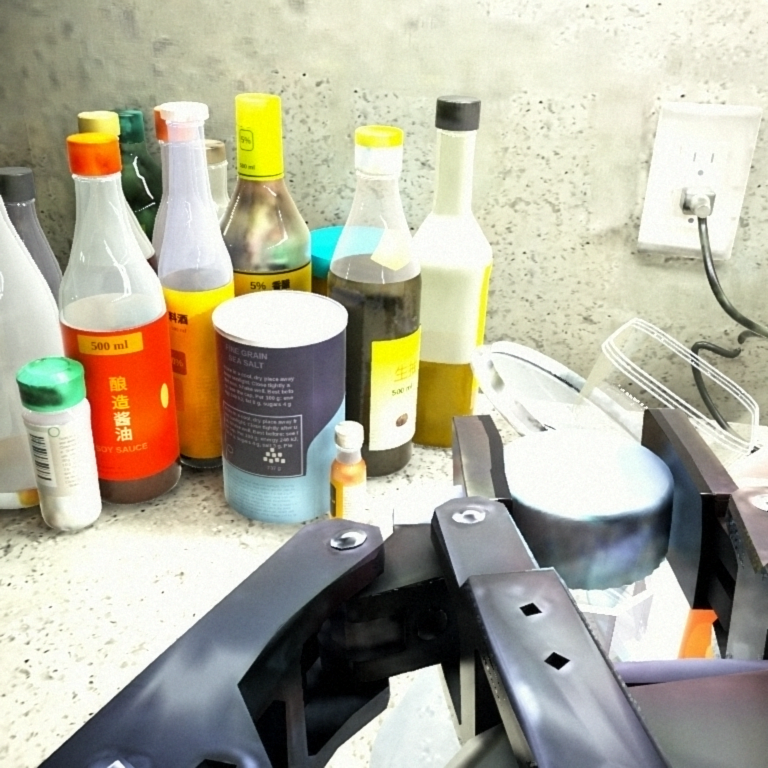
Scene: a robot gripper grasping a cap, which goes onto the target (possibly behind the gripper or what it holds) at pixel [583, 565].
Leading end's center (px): (575, 536)
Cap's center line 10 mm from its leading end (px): (579, 489)
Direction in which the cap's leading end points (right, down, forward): [0.04, 0.91, 0.42]
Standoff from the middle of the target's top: 6.7 mm
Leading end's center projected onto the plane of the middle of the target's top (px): (571, 564)
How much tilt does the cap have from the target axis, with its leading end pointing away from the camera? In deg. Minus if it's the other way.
-1
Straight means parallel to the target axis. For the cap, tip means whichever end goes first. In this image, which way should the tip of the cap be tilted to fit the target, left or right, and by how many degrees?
Left, 4 degrees
